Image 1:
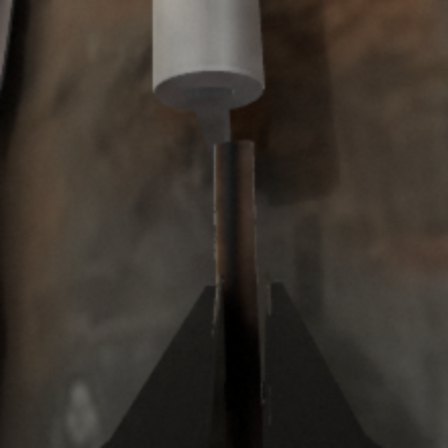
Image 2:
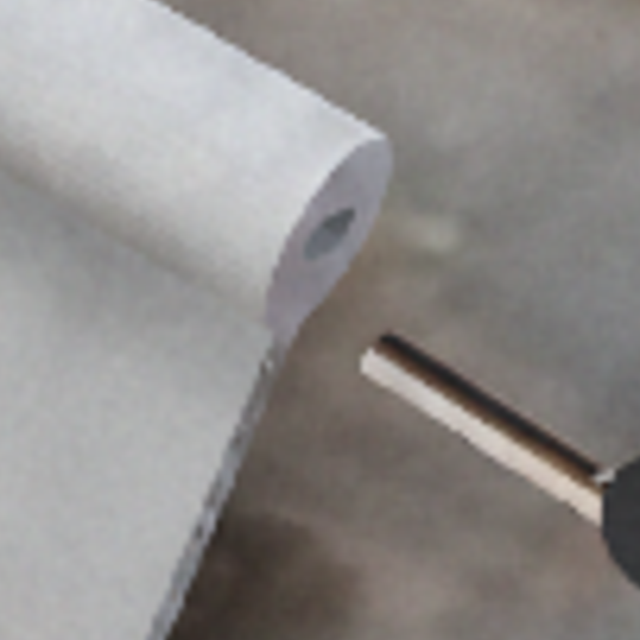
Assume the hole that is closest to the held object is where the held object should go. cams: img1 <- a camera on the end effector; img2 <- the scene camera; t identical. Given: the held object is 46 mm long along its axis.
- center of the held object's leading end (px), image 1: (233, 142)
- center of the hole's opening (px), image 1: (208, 92)
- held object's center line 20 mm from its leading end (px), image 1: (240, 321)
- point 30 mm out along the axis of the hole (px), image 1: (217, 378)
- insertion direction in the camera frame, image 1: [-0.04, -0.92, 0.39]
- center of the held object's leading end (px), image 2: (376, 347)
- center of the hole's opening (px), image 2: (328, 235)
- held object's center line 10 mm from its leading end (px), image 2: (523, 441)
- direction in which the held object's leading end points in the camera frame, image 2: [-0.84, -0.53, 0.15]
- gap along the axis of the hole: 4.3 mm
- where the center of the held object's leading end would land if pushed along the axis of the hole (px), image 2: (312, 310)
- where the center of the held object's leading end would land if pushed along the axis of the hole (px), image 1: (231, 108)
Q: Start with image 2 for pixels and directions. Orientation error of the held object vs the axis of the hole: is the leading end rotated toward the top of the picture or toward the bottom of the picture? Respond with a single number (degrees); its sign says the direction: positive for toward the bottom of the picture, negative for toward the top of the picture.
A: -2
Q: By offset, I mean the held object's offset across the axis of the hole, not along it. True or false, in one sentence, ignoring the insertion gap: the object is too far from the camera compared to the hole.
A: True, it is too far from the camera.
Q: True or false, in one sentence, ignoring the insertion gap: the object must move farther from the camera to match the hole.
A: False, it must not move farther from the camera.
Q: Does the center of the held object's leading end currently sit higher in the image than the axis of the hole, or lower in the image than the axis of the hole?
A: lower
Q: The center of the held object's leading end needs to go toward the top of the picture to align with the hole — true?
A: yes
